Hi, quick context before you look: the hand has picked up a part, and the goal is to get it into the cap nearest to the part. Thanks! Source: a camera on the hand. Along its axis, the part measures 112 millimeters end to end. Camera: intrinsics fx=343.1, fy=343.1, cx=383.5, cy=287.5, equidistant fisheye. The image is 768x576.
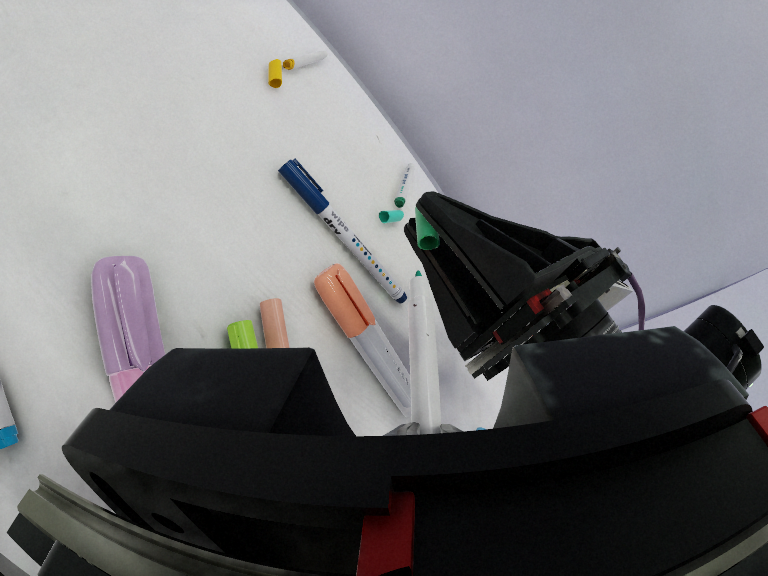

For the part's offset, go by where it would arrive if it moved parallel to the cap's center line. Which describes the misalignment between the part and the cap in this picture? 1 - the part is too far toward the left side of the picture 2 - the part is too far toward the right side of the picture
1
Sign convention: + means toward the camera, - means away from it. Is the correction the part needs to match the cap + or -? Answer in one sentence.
The correction is -.
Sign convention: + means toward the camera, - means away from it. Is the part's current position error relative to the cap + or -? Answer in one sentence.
The error is +.
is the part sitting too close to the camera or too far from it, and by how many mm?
too close to the camera, 2 mm
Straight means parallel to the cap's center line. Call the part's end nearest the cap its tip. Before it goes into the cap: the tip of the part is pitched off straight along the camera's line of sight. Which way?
Toward the lens
